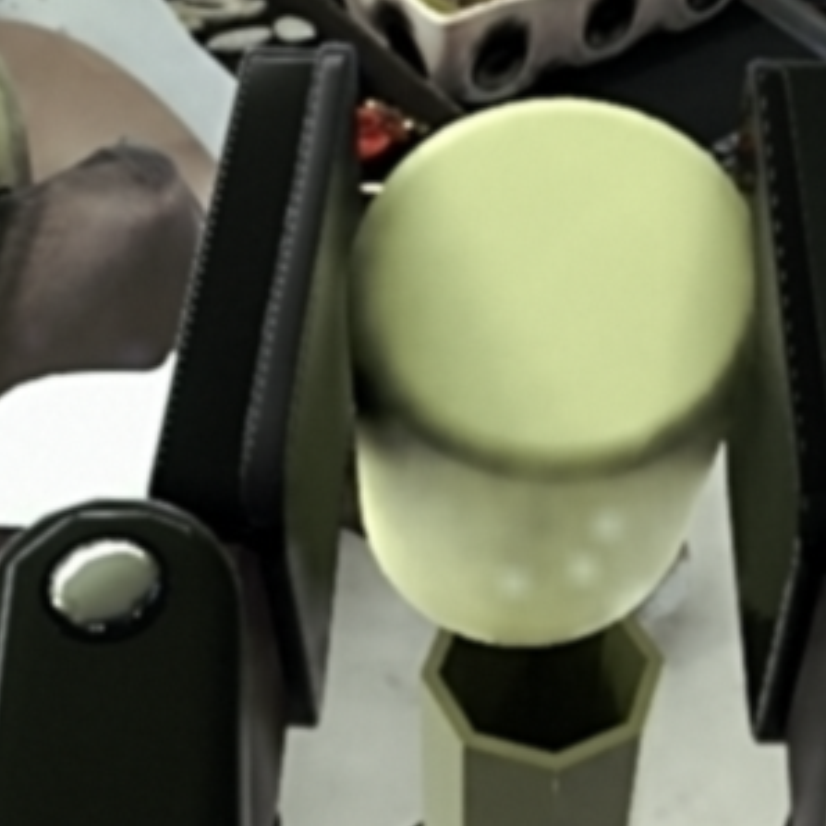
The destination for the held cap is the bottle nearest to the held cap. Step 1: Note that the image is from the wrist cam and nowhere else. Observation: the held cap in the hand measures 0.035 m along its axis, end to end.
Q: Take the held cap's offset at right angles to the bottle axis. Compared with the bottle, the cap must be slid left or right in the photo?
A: Right
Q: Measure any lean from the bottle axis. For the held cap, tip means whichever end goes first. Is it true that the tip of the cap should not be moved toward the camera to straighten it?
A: No
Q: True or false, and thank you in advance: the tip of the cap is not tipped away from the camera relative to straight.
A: False
